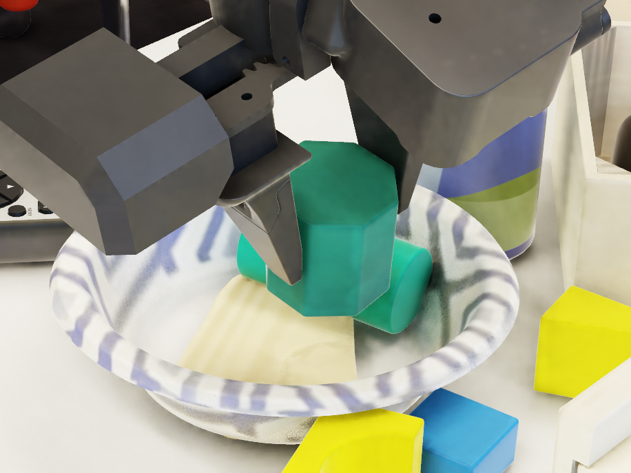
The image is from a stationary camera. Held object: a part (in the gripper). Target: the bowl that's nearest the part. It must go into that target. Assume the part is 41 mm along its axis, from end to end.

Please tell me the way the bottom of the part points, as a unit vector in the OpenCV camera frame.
[-0.03, 0.72, 0.69]

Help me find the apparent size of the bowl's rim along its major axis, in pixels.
402 px

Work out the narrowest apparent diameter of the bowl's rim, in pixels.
210 px

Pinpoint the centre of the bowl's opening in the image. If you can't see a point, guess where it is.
(287, 267)

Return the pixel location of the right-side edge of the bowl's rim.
(489, 273)

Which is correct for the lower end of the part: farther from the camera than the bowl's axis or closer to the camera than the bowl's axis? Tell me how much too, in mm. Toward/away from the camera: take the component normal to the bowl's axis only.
closer, 17.1 mm

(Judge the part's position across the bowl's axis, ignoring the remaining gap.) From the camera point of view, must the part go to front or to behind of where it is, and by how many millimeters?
To behind, 17.1 mm

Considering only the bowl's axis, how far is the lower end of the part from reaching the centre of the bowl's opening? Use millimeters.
9.2 mm

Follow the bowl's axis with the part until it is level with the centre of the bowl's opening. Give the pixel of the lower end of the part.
(325, 296)

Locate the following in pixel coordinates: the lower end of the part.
(326, 272)

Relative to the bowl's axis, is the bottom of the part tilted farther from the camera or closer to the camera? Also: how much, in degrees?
farther, 16.0°

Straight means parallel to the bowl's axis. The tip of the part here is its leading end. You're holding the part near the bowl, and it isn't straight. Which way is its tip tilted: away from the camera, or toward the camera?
away
